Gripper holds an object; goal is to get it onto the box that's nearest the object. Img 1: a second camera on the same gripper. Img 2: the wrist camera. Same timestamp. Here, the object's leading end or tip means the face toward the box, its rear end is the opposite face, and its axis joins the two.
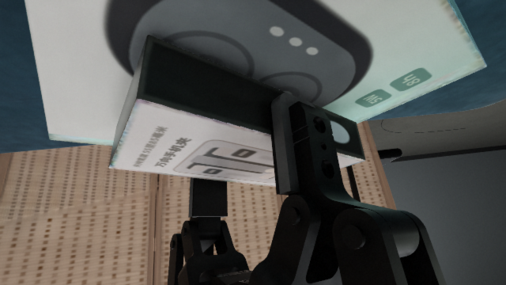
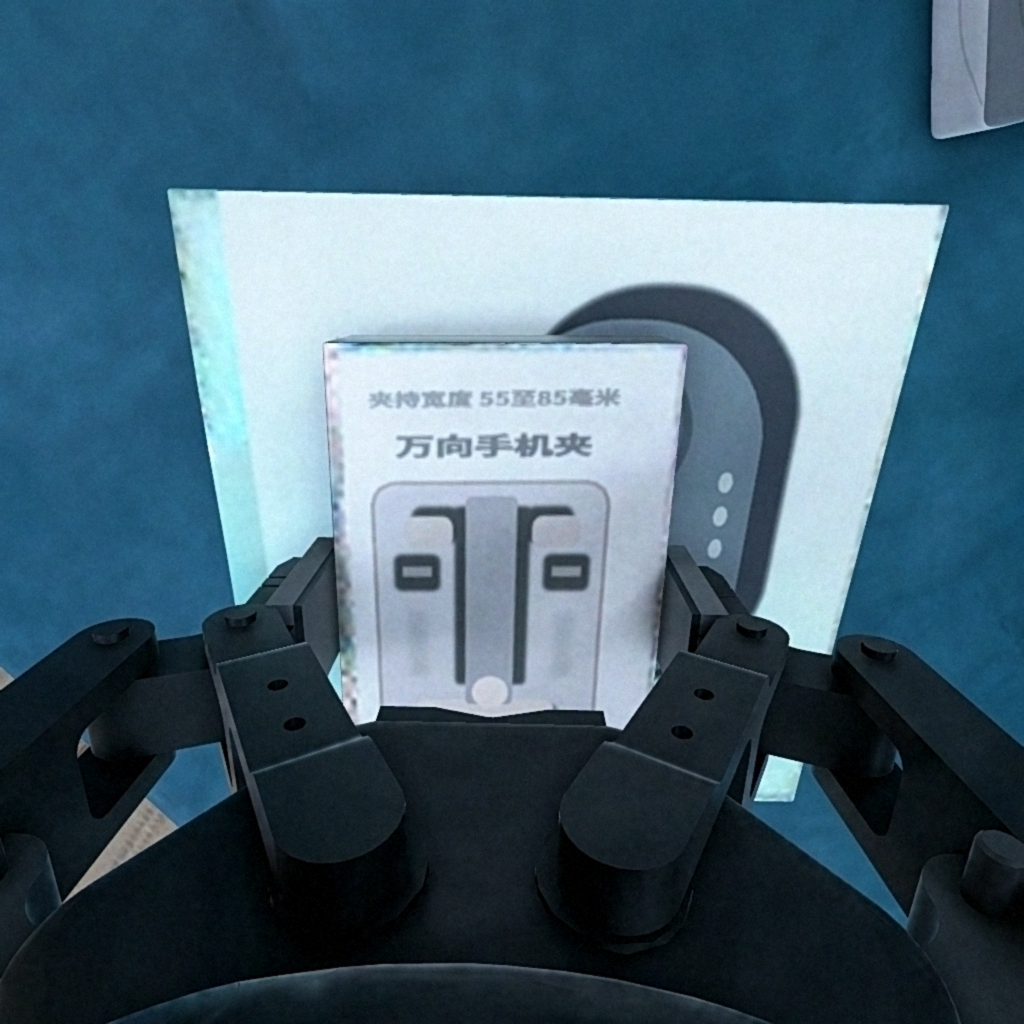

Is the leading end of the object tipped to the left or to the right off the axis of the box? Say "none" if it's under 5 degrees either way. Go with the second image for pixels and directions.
none

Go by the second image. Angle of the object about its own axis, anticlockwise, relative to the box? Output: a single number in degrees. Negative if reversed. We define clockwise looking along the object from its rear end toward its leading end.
+0.3

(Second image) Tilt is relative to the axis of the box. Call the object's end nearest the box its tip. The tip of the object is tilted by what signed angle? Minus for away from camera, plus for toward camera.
-4.4°

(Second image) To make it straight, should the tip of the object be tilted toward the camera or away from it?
The tip should be tilted 4.4° toward the camera.

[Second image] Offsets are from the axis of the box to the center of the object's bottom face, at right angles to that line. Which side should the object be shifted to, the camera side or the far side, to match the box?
The camera side, 1 mm.

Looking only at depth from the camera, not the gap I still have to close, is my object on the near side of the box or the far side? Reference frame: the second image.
It's on the far side.
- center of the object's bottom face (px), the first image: (240, 124)
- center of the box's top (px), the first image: (249, 106)
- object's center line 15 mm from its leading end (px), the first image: (241, 150)
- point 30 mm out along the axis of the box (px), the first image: (255, 162)
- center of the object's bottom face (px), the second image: (499, 566)
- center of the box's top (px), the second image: (541, 553)
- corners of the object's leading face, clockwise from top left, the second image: (342, 330), (662, 336), (626, 756), (368, 751)
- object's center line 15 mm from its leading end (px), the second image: (497, 592)
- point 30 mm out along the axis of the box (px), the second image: (545, 616)
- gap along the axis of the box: 6 mm
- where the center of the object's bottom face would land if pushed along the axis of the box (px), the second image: (500, 556)
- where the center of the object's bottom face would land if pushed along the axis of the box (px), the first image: (239, 115)

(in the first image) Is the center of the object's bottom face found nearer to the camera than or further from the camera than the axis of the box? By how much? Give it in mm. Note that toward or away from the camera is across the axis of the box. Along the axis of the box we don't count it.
9 mm further

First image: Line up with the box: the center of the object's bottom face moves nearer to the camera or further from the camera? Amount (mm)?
9 mm nearer

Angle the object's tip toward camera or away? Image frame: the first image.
toward

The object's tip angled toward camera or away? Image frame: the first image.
away
